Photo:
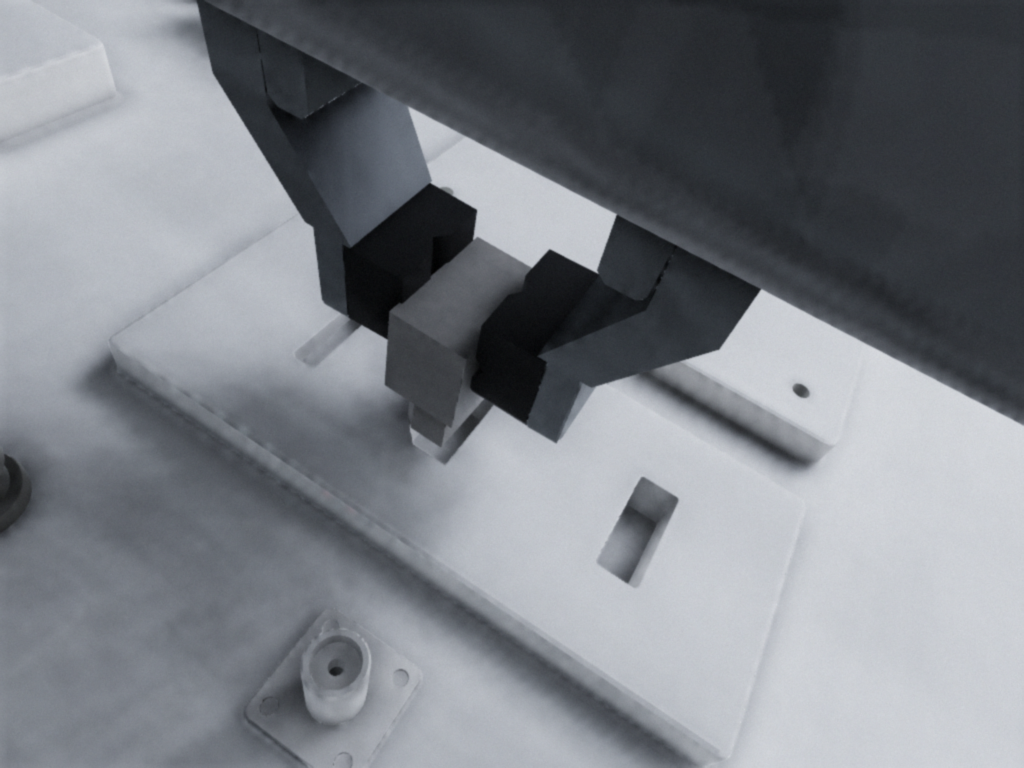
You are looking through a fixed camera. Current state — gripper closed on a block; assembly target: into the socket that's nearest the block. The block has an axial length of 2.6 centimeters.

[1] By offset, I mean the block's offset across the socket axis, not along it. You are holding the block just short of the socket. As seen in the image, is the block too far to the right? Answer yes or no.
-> No
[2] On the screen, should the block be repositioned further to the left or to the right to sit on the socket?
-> It should be repositioned further to the right.
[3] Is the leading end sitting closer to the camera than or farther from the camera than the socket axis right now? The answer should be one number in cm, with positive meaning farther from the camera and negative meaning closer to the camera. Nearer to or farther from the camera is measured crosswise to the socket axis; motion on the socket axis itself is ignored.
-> -0.1
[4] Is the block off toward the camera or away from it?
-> toward
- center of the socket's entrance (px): [452, 412]
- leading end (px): [450, 402]
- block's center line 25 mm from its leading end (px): [471, 297]
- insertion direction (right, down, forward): [-0.21, 0.60, 0.77]
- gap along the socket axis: 0.5 cm
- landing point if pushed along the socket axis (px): [446, 417]
